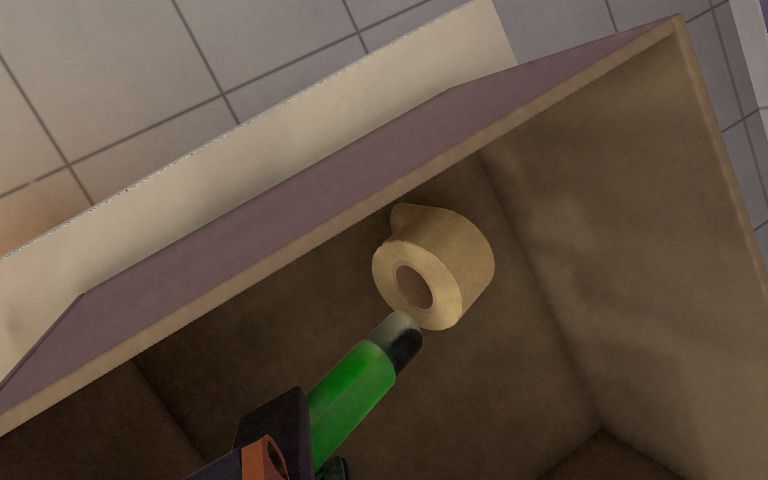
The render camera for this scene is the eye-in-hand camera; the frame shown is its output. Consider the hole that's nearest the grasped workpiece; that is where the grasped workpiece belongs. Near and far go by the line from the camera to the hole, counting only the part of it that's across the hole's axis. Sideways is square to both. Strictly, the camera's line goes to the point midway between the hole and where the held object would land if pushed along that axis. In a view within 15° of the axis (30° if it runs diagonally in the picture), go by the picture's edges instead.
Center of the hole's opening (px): (414, 287)
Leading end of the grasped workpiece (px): (409, 328)
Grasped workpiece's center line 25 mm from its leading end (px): (369, 370)
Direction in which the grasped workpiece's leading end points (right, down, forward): [0.60, -0.50, 0.62]
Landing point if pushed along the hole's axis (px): (428, 307)
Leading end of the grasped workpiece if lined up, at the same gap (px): (394, 307)
